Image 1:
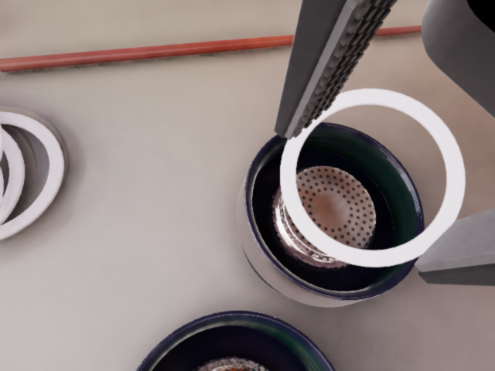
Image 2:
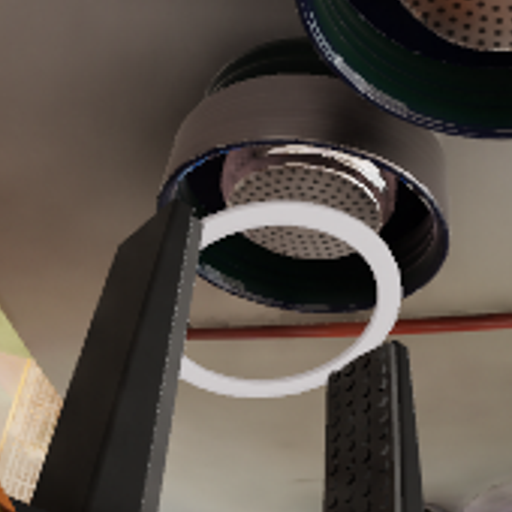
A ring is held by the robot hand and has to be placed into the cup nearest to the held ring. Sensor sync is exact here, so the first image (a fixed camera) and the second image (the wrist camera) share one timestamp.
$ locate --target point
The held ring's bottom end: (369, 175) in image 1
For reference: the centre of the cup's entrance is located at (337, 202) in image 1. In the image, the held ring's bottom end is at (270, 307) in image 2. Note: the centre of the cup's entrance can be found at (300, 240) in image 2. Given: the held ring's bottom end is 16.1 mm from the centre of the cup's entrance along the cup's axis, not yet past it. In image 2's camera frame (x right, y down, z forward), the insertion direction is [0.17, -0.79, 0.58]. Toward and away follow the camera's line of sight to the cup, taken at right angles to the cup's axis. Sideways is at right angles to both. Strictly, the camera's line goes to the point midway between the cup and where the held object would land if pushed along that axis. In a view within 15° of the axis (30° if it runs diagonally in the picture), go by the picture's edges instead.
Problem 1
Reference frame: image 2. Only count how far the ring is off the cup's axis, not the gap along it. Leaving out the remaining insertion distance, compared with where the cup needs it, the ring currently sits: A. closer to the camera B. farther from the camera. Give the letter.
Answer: B
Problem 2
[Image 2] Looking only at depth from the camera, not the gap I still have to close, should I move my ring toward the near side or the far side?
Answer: Toward the near side.
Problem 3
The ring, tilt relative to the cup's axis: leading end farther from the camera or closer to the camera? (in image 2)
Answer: Farther
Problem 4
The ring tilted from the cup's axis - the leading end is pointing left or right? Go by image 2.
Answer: Left
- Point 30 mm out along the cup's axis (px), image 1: (378, 165)
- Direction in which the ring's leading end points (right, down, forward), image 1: [0.09, 0.13, 0.99]
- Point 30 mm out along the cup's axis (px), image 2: (281, 358)
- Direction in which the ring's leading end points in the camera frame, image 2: [-0.08, -0.59, 0.81]
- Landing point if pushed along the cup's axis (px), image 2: (280, 248)
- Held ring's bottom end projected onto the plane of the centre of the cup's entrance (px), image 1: (349, 194)
